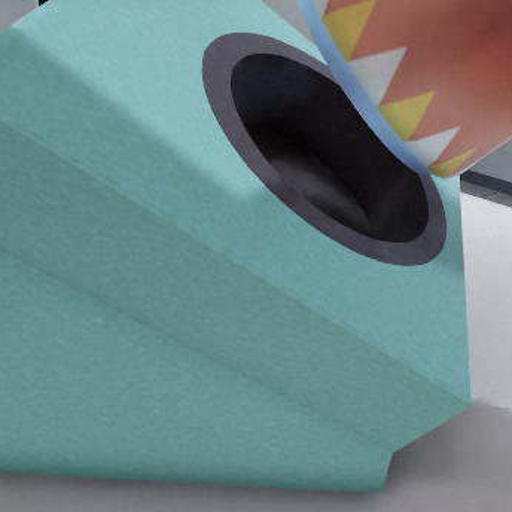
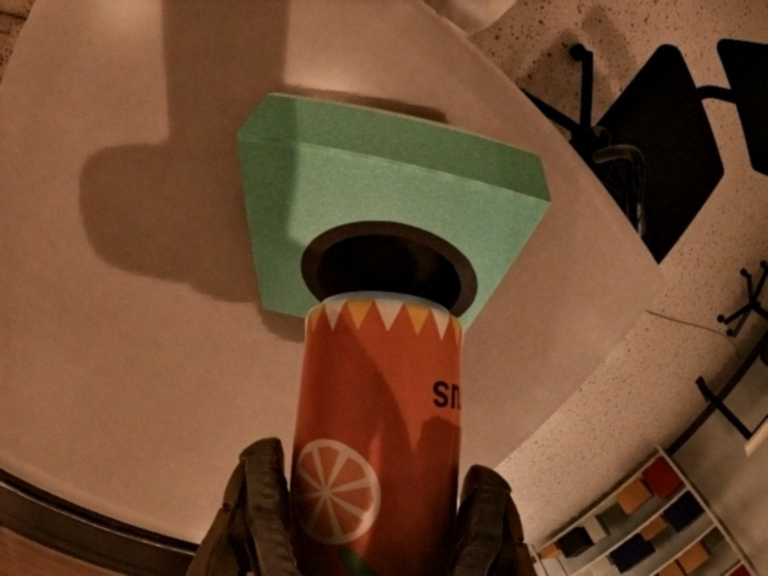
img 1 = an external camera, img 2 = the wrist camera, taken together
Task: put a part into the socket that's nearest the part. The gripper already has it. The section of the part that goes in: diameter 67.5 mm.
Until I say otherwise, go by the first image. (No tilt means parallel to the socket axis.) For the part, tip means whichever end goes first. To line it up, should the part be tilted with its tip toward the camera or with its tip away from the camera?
Tilt it 9.5° with its tip away from the camera.
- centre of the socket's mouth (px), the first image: (340, 145)
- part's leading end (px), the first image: (364, 83)
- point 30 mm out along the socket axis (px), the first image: (409, 58)
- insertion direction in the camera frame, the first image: [-0.60, 0.49, 0.63]
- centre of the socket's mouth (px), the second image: (387, 285)
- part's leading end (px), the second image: (384, 311)
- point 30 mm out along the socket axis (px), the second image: (378, 341)
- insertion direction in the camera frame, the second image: [0.14, -0.80, 0.58]
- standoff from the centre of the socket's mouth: 17.9 mm
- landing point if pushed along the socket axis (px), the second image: (390, 279)
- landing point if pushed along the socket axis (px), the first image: (325, 134)
